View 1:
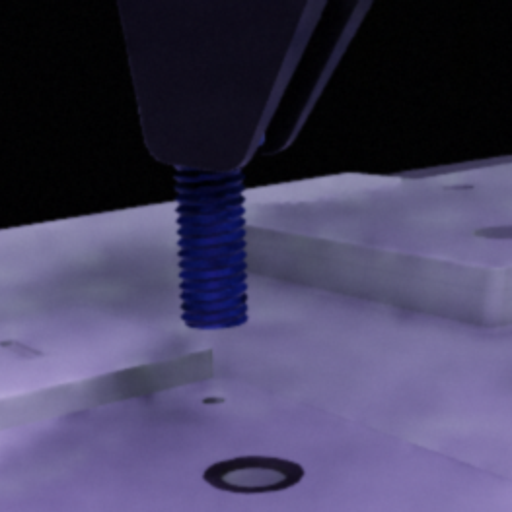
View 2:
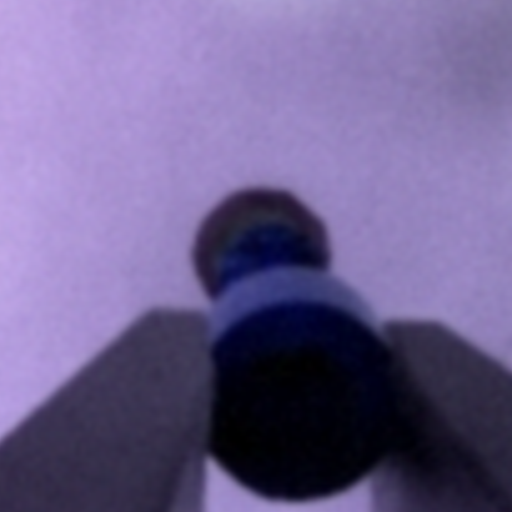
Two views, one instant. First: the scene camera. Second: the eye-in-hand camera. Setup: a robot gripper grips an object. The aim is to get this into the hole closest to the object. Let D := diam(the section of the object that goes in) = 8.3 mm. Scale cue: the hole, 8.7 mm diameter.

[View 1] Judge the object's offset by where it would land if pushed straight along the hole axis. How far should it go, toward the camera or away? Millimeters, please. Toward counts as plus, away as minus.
+1 mm
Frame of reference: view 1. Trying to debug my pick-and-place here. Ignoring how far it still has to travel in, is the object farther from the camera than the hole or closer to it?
Farther
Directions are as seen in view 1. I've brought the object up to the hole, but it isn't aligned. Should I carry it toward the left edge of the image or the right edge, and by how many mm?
The right edge, 5 mm
